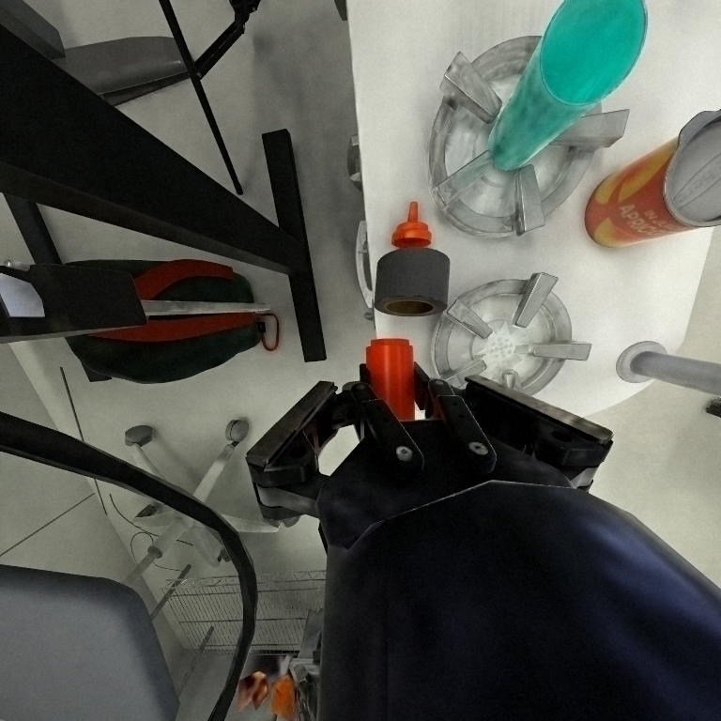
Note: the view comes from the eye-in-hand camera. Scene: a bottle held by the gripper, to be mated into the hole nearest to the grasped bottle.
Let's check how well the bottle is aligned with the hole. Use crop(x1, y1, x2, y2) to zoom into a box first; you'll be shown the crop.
crop(310, 250, 510, 450)
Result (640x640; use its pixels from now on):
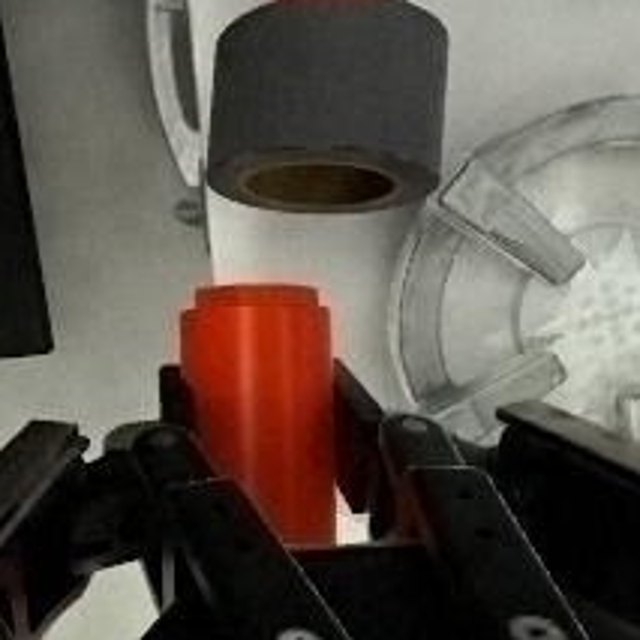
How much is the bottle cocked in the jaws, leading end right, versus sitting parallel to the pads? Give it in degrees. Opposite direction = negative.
+2
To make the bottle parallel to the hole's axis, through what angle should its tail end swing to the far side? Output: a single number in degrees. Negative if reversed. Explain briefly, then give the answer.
If it were straight, the bottle would be seen about 82° from end-on
It's seen about 84° from end-on
Its tail end leans 84 - 82 = 2° to the far side, so its leading end points to the near side
Answer: -2
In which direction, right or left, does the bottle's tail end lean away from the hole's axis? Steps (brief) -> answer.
Leading end at [254, 290]
30 mm back along its center line: [254, 417]
If it were straight, that would be at [244, 417]
The difference has a component of 9.9 px right
At about 4.28 px/mm, that's 9.9 / 4.28 = 2.3 mm
Its tail end leans asin(2.3 / 30) = 4° that way, so its leading end points left
Answer: right
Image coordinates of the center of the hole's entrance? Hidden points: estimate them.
[318, 187]
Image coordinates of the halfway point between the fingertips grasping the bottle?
[247, 395]
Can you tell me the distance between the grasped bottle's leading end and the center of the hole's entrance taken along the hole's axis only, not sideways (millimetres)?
29.5 mm
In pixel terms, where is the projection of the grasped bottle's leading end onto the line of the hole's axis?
[310, 301]
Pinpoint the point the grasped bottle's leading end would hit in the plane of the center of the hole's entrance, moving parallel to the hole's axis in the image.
[263, 167]
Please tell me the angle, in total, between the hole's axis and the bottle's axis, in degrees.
5°
